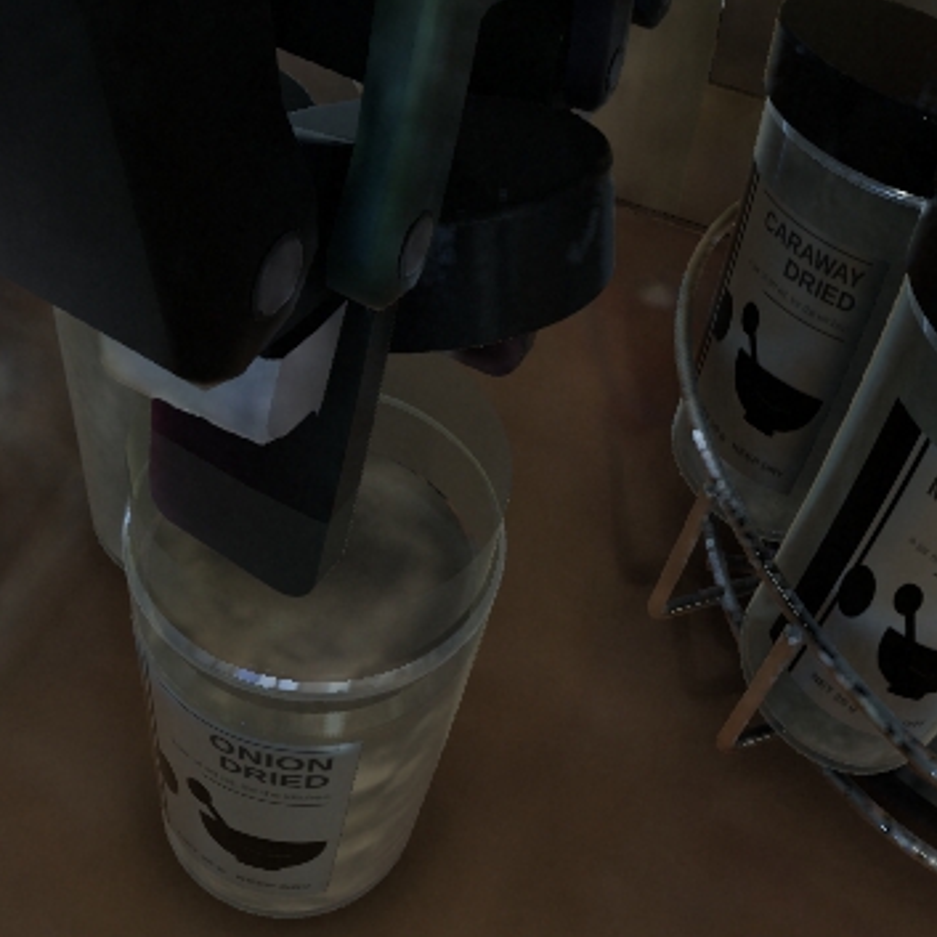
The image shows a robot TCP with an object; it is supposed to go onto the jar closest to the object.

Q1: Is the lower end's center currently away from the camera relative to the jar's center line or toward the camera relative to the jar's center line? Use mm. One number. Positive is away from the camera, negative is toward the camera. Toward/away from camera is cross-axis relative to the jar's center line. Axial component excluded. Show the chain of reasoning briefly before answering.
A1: Lower end at (408, 258), jar at (319, 447)
Gap along the axis ≈ 8.8 mm
Pushed straight on, it lands at (402, 320)
Its miss has a component of 133.4 px away from the camera
Scale that way ≈ 6.62 px/mm
Offset = 133.4 / 6.62 = 20.2 mm
Final answer: +20.2
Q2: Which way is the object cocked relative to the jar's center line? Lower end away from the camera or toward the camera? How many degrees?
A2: toward, 15 deg
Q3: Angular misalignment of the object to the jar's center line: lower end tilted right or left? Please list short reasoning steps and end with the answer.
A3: Lower end at (408, 258)
10 mm back along its center line: (399, 168)
If it were straight, that would be at (414, 180)
The difference has a component of 14.1 px left
At about 9.71 px/mm, that's 14.1 / 9.71 = 1.5 mm
Its tail end leans asin(1.5 / 10) = 9° that way, so its lower end points right
Final answer: right
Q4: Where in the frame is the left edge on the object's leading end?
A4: (206, 270)
